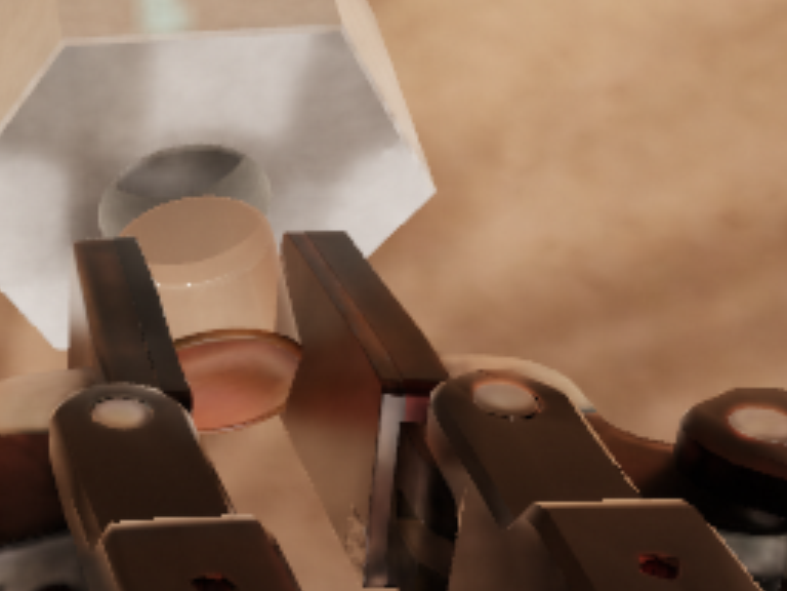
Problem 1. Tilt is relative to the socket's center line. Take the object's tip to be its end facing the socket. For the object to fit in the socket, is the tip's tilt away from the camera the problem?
No
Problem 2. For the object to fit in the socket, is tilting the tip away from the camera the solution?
Yes
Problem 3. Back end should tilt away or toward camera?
toward
